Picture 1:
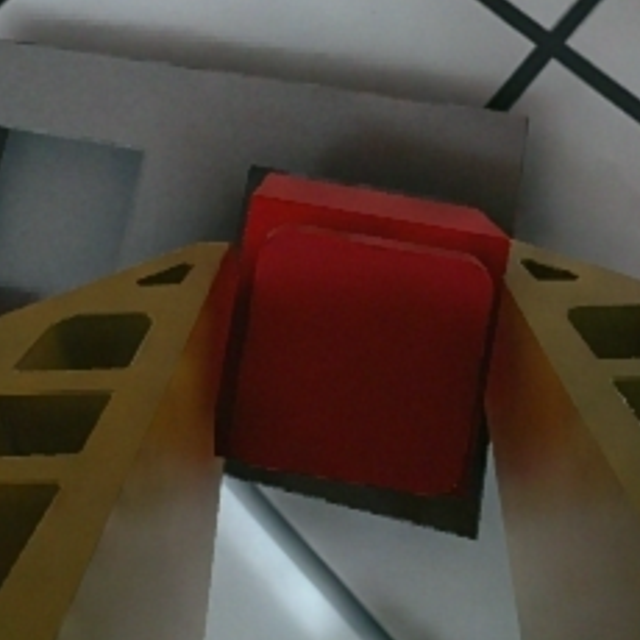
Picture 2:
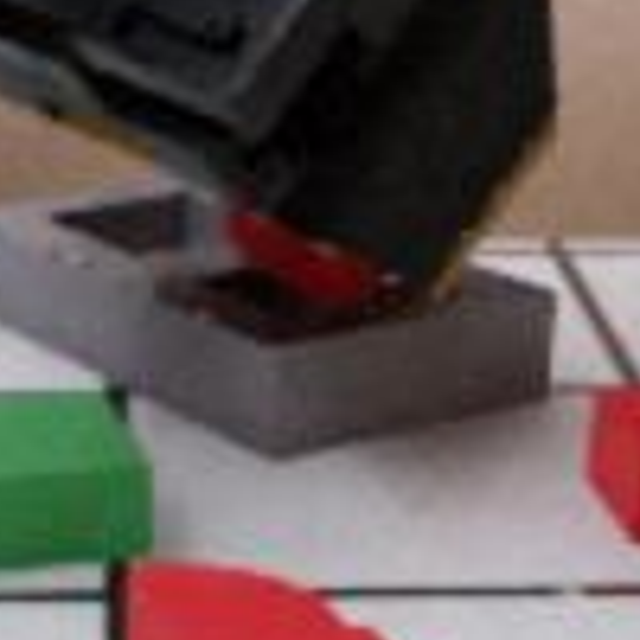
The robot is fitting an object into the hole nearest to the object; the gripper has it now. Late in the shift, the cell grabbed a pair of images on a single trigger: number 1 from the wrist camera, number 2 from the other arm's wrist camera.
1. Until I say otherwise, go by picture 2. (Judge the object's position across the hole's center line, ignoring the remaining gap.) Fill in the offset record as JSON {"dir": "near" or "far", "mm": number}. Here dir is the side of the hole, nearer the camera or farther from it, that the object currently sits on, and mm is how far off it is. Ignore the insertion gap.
{"dir": "near", "mm": 2.3}
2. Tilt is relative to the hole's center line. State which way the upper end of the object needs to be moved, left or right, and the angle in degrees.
Right, 3 degrees
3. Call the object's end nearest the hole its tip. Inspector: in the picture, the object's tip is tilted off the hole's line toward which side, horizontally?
Right
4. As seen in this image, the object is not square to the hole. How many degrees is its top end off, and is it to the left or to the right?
3 degrees, to the left
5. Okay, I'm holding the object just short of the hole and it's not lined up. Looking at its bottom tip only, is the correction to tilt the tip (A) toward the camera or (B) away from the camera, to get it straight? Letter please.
A
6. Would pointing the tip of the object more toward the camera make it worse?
No
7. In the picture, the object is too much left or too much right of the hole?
Too much right
